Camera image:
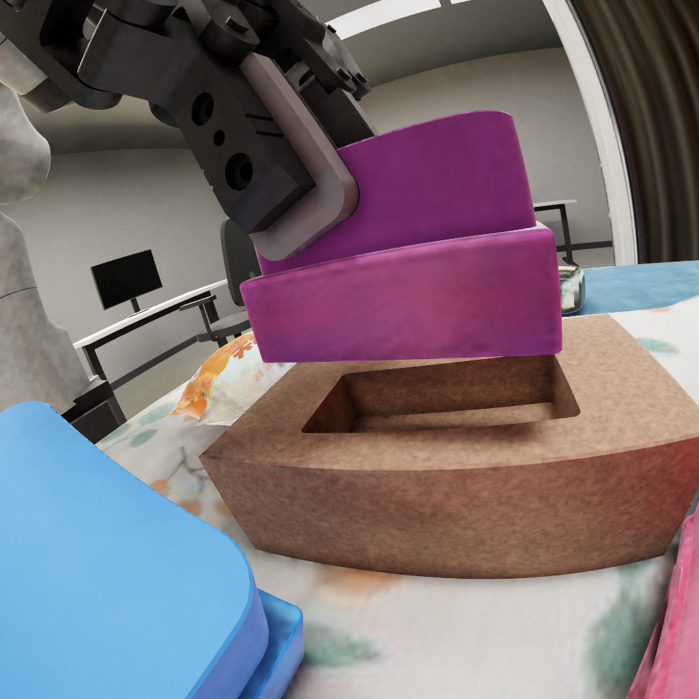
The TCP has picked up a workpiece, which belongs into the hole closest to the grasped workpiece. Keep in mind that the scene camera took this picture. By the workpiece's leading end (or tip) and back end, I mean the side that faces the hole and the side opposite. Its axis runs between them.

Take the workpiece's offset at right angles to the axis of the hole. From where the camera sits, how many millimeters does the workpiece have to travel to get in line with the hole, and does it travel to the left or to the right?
3.9 mm, to the right
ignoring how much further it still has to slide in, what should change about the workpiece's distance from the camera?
make it farther
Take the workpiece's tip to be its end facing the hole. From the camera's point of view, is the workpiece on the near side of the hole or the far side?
The near side.
